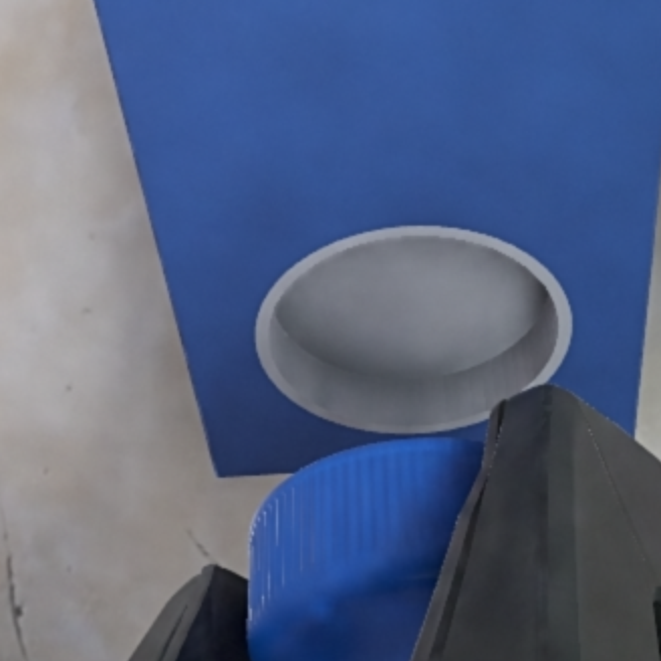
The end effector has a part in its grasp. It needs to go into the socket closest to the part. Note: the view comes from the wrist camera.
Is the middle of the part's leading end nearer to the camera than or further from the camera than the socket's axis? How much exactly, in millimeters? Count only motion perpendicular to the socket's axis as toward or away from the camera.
11 mm nearer

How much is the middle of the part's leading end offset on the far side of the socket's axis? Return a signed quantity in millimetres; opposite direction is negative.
-11

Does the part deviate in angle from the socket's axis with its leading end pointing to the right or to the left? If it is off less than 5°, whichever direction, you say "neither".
neither

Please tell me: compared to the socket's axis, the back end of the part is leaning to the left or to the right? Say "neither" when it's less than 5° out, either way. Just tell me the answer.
neither
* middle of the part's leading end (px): (429, 543)
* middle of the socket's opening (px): (412, 338)
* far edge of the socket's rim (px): (419, 425)
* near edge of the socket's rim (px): (405, 236)
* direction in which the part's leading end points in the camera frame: [0.03, -0.70, 0.71]
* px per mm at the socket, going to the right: 9.6
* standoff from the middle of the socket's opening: 32 mm
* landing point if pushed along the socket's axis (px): (408, 264)
